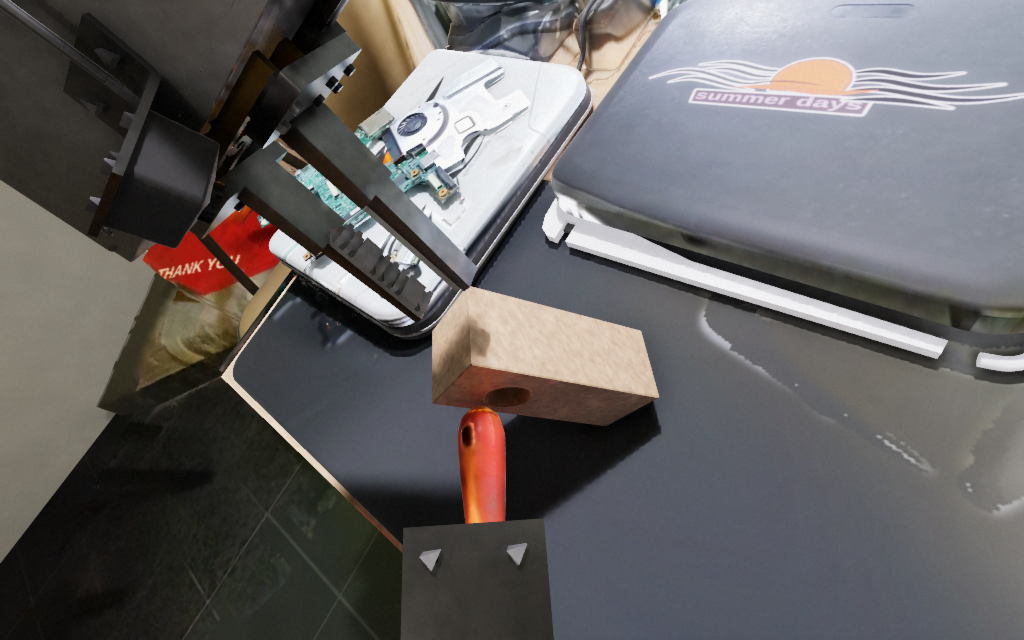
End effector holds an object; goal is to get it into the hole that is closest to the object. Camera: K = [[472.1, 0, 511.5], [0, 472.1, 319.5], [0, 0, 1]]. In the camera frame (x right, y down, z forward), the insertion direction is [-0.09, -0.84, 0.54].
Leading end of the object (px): (479, 408)
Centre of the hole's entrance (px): (507, 397)
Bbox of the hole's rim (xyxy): [483, 387, 531, 406]
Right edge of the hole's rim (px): (532, 395)
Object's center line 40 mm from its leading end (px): (484, 503)
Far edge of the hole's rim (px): (507, 406)
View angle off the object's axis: 74°
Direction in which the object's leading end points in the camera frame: [-0.08, -0.89, 0.44]
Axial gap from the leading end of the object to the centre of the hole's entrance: 5 mm
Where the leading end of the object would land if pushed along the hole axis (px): (479, 398)
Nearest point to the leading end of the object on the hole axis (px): (508, 407)
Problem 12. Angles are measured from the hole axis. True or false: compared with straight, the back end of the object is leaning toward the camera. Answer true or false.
false
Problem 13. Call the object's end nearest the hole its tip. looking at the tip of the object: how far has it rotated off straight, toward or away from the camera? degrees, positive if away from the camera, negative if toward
-6°
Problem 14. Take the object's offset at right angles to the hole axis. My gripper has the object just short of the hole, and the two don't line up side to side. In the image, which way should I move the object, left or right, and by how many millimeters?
Right, 13 mm
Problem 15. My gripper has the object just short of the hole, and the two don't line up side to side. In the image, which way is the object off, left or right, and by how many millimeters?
Left, 13 mm
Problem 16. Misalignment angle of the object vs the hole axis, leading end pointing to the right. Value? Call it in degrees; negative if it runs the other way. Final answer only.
0
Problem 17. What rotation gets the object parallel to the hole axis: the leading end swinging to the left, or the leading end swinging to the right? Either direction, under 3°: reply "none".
none
